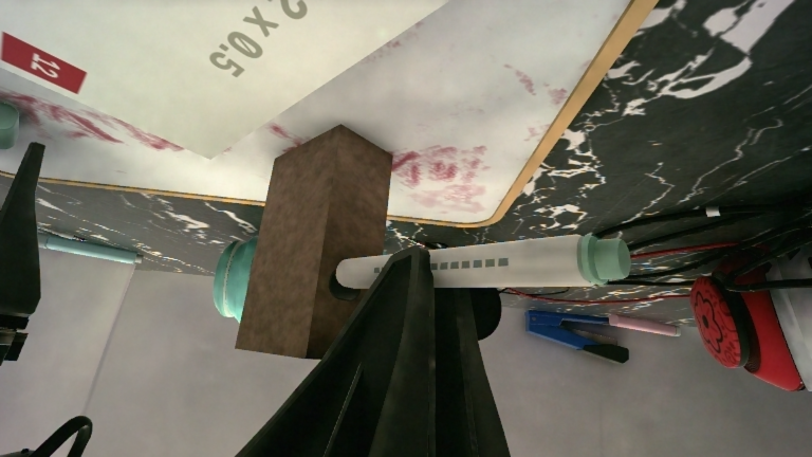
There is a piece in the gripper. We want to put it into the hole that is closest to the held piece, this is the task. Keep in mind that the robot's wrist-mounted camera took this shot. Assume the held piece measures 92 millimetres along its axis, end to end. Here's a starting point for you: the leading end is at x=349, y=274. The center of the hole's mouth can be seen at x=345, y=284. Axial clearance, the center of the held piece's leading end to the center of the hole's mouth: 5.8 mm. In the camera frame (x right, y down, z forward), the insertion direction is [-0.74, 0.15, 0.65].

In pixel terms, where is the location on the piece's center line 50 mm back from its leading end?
x=455, y=268
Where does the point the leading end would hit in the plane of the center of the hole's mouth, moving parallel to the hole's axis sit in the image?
x=339, y=275
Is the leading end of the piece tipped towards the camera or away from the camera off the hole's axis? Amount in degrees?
away, 5°
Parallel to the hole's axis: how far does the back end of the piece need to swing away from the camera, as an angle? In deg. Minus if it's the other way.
+5
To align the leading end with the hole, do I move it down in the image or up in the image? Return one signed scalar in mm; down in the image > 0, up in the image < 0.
+3.8
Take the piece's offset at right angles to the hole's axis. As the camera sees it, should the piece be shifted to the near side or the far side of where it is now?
the far side
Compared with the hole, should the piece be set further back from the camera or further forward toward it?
Further back
